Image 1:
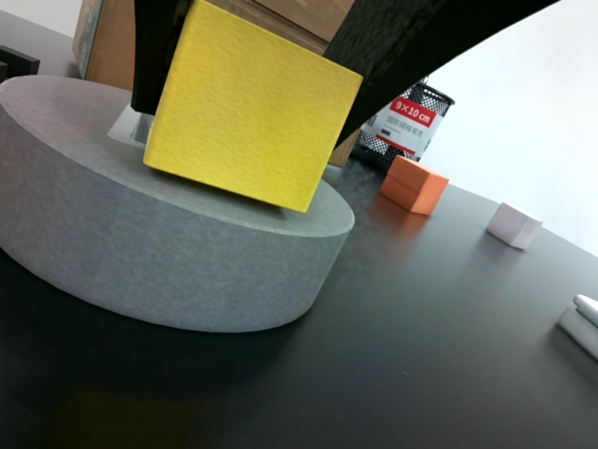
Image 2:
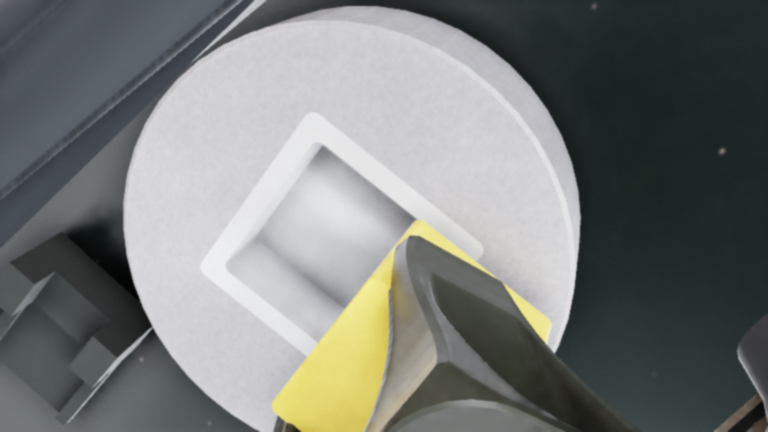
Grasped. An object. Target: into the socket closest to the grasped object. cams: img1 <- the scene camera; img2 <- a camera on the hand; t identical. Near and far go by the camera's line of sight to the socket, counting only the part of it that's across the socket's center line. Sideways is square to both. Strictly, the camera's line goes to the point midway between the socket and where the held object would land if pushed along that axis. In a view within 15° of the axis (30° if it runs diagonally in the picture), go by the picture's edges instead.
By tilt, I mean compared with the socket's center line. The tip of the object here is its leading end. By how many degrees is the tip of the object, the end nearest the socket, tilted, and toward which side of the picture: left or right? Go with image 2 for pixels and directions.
2.4° to the right
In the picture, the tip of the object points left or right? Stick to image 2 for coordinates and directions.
right
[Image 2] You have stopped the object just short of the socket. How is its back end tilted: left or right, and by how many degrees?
Left, 2.4°
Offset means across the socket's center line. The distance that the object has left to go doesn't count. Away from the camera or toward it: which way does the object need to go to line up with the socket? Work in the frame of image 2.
toward
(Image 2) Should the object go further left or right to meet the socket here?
left
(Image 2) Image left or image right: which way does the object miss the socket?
Image right
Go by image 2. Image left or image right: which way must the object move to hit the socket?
Image left
